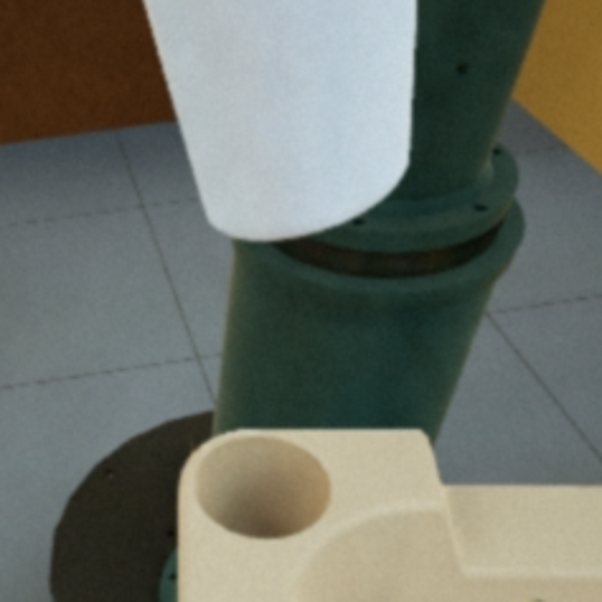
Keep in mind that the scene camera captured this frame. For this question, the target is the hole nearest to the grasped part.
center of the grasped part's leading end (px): [302, 186]
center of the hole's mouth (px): [262, 485]
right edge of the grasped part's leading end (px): [409, 163]
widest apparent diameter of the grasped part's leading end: 211 px
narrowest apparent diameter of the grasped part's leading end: 93 px
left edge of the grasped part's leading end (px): [206, 206]
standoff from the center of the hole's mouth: 3.56 cm
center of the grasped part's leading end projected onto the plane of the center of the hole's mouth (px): [256, 494]
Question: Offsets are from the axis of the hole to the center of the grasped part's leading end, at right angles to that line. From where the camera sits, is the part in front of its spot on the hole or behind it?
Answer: in front
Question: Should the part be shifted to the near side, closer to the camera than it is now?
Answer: No
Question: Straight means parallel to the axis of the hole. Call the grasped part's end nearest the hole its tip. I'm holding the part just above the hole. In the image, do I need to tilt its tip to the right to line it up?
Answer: No
